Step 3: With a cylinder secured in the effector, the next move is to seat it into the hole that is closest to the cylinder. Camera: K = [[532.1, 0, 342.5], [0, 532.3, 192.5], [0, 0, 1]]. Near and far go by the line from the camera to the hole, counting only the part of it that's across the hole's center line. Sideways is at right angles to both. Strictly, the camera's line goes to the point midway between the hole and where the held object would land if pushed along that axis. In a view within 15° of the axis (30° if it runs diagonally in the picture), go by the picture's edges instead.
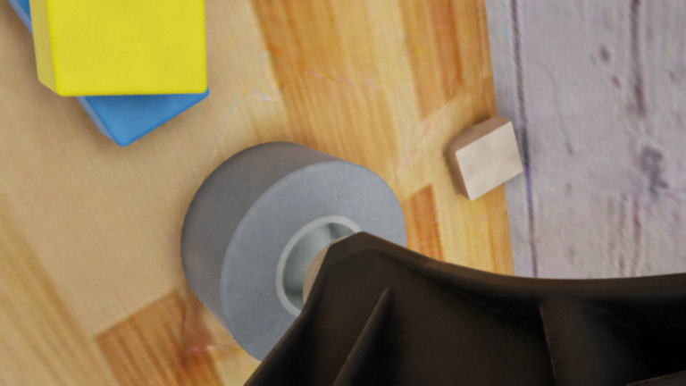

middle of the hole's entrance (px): (324,268)
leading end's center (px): (349,284)
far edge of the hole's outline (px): (353,287)
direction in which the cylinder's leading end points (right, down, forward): [-0.48, -0.15, 0.87]
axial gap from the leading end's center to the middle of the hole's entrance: 21.0 mm
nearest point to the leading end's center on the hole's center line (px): (361,292)
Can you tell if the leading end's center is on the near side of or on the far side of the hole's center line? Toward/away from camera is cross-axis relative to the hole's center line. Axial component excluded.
near side
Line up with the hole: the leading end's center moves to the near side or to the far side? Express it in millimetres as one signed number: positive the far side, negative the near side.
6.3
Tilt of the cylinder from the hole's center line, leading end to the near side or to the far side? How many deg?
far side, 9°
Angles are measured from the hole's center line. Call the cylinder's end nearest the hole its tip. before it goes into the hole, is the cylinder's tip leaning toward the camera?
no
